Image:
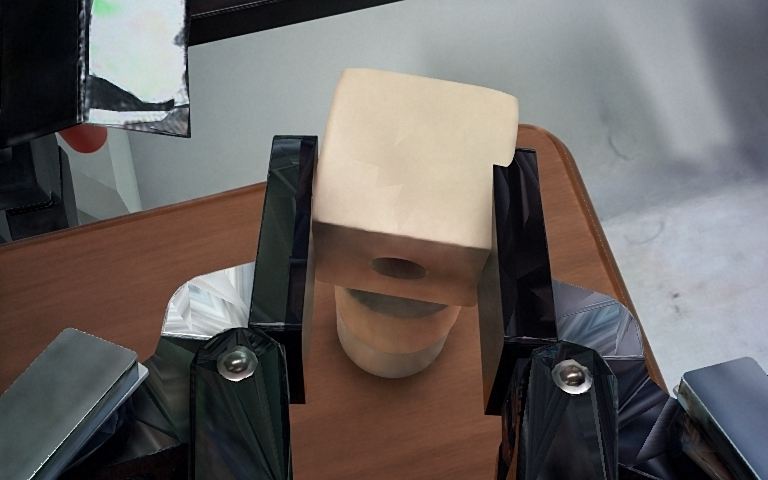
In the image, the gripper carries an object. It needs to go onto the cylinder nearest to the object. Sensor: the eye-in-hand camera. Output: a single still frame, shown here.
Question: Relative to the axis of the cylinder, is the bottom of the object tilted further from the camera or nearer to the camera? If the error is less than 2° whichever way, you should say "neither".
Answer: neither
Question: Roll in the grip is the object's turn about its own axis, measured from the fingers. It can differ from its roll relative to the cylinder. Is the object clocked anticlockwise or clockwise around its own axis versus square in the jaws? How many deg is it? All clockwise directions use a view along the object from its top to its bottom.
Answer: Clockwise, 8°
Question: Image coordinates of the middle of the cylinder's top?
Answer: x=405, y=246
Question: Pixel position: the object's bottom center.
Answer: x=407, y=226
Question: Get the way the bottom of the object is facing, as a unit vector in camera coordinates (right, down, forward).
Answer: [-0.03, 0.36, 0.93]
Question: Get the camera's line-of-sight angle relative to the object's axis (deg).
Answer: 22°
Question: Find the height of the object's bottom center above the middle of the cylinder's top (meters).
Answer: 0.0107 m
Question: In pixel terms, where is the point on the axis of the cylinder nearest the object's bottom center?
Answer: x=407, y=225
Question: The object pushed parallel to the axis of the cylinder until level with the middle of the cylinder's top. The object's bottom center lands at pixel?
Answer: x=404, y=247
